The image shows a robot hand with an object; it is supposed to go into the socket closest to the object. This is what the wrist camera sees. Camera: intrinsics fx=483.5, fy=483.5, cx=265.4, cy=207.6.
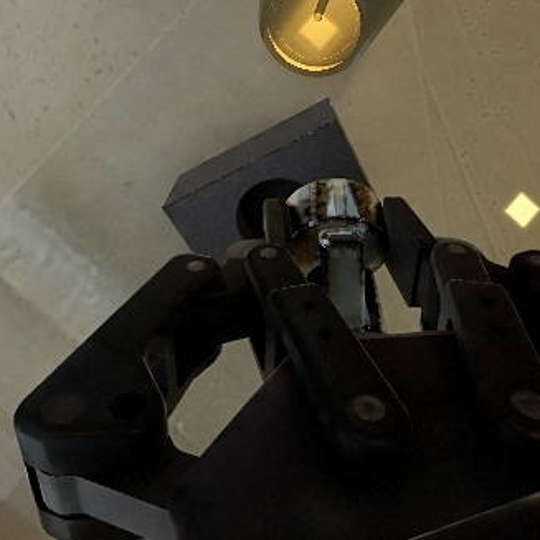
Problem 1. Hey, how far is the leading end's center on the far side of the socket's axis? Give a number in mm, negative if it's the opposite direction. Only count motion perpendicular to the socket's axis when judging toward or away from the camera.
-13
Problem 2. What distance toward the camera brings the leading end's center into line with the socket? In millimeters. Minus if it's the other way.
-13
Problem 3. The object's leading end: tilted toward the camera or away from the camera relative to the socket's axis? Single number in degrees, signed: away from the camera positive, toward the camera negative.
-21
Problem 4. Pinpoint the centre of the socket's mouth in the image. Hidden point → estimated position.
[279, 218]
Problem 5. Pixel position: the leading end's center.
[331, 213]
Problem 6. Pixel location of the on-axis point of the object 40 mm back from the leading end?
[342, 309]
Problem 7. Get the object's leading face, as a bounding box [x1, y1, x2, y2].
[281, 176, 381, 245]
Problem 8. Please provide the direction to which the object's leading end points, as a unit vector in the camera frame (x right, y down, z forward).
[0.01, -0.72, 0.69]
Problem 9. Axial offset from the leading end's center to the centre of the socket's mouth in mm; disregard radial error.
25 mm
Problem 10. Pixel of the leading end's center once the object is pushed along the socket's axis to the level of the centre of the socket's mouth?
[325, 186]
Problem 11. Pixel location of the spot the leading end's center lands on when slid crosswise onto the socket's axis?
[278, 248]
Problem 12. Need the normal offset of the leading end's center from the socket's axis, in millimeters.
24 mm
